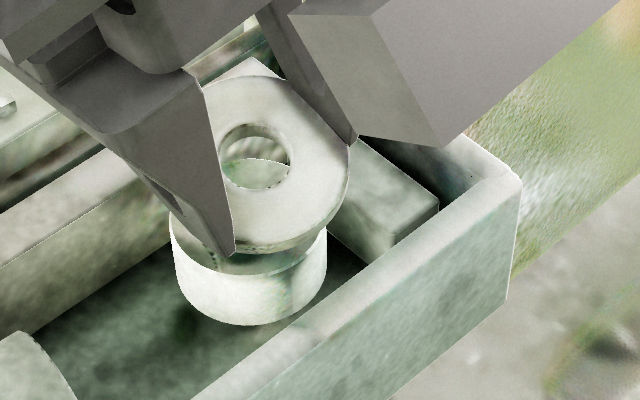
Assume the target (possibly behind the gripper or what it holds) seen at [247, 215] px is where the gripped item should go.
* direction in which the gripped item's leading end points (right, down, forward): [-0.05, 0.43, 0.90]

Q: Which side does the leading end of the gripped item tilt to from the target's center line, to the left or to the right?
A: left

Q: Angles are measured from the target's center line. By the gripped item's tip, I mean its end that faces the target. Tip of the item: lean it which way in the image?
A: Right

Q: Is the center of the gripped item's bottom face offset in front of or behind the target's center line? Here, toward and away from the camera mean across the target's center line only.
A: behind

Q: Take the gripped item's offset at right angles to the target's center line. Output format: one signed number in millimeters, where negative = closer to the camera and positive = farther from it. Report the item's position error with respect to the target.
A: 0.6
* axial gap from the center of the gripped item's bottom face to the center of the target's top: 16.4 mm
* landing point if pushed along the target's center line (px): (258, 212)
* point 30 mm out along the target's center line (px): (240, 133)
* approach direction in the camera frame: [0.02, 0.66, 0.75]
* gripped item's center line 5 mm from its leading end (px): (255, 159)

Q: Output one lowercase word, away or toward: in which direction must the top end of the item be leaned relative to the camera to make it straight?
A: away

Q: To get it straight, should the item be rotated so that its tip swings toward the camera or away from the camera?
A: Toward the camera
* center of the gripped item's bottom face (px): (255, 168)
